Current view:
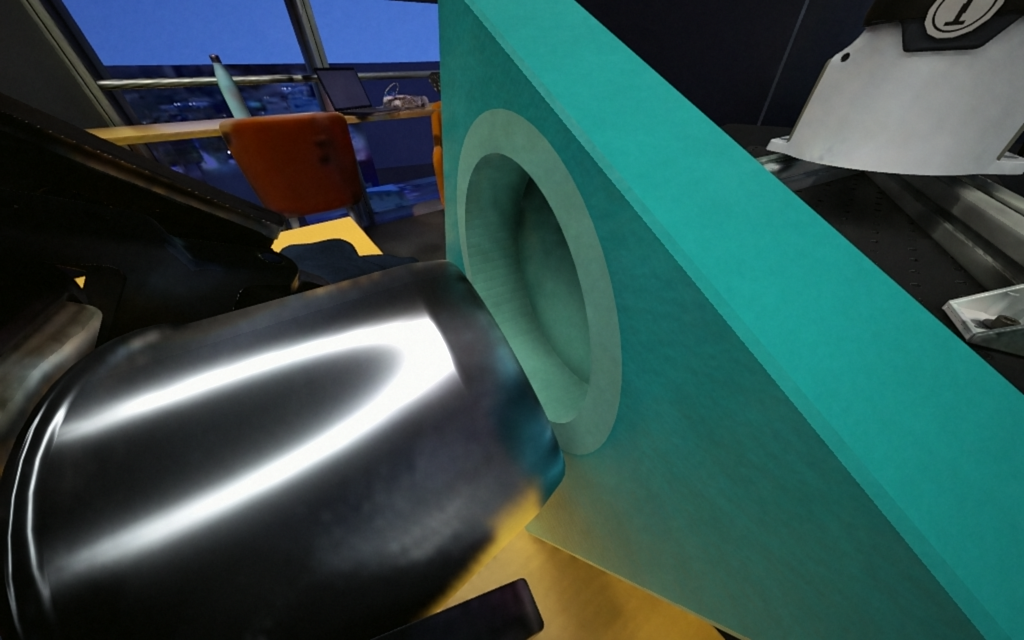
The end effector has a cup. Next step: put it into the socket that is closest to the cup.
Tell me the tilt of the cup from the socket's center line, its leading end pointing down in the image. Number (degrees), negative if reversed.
-10.0
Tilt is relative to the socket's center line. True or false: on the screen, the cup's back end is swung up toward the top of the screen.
False
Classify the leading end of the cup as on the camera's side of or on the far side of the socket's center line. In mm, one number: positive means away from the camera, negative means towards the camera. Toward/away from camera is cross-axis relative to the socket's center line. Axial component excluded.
-1.4
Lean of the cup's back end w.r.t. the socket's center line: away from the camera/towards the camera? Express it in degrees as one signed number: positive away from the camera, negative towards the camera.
8.9
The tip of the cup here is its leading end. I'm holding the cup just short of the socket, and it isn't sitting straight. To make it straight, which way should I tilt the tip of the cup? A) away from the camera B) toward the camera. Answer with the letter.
A
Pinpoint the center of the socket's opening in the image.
(509, 297)
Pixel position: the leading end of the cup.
(503, 362)
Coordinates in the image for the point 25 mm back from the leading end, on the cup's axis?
(410, 415)
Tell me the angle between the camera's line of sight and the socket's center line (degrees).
70.0°
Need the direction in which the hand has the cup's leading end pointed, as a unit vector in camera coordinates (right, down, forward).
[0.87, -0.46, 0.18]
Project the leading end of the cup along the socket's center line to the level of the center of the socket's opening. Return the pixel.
(530, 353)
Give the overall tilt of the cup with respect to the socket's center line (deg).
13.4°
